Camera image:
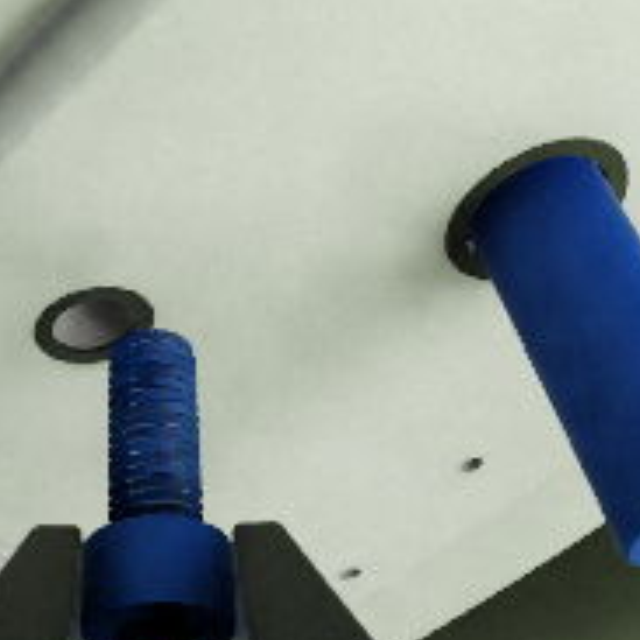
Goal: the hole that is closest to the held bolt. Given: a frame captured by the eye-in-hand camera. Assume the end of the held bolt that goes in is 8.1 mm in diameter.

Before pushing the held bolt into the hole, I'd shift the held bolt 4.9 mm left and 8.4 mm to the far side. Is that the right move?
No. Swing the held bolt's rear end 10° right, pivoting on its leading end. Then make that move, and slide it straight in.
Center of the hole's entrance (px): (94, 326)
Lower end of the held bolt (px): (152, 355)
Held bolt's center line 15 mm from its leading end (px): (155, 494)
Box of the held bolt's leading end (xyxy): [108, 329, 195, 379]
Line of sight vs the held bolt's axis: 54°
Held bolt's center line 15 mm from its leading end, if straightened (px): (186, 490)
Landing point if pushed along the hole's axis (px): (129, 265)
